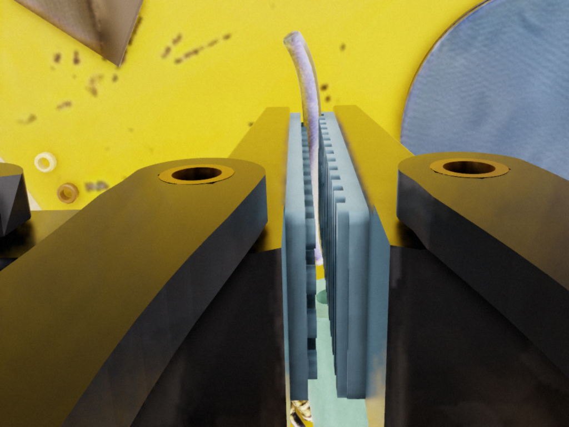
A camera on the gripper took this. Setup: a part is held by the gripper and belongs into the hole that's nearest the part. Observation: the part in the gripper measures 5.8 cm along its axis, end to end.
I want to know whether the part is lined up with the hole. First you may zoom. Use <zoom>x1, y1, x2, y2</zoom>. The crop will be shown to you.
<zoom>190, 130, 400, 340</zoom>
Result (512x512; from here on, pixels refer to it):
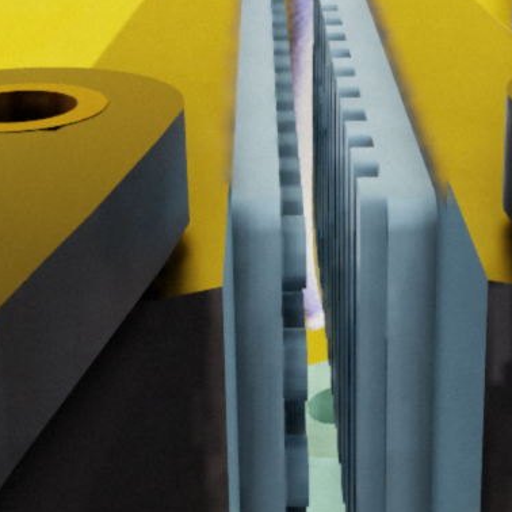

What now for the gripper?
Tilt the part's tail end 4 degrees to the left and 26 degrees away from the viewer, pivoting on its leading end. Move the part 3 mm to the right. Then push it straight in.
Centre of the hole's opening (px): (352, 402)
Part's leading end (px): (313, 320)
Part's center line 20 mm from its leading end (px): (303, 169)
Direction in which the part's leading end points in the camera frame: [0.08, 0.70, 0.71]
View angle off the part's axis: 40 degrees
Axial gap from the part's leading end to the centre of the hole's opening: 9 mm
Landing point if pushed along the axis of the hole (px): (327, 406)
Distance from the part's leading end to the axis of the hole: 3 mm
